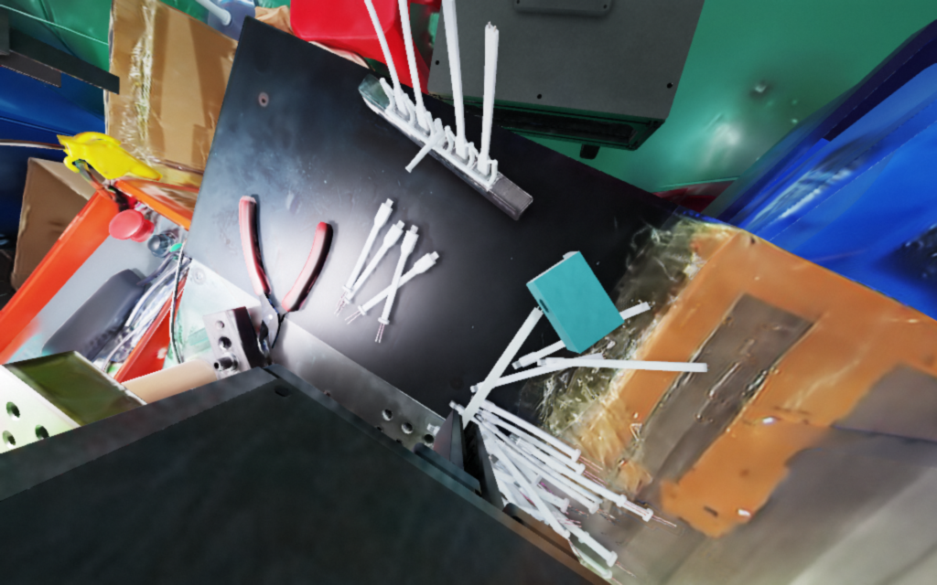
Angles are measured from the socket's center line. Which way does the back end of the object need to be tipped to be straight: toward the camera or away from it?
The back end needs to be tipped toward the camera.
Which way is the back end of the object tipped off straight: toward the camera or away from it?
The back end is tipped away from the camera.
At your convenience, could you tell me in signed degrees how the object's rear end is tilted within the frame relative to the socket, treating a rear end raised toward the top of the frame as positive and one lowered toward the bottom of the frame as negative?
-22°
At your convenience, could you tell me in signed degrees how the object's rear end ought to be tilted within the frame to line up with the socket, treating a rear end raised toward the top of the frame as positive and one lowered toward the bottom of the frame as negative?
+22°
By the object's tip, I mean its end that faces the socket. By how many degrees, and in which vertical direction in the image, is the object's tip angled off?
22° up
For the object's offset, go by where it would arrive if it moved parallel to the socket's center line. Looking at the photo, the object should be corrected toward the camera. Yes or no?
No
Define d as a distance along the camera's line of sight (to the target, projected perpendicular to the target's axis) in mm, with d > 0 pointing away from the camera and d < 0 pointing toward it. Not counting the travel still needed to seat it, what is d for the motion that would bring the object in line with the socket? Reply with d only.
4.6
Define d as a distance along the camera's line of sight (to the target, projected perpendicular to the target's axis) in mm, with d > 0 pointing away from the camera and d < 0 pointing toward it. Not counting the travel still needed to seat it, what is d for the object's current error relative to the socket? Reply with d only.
-4.6
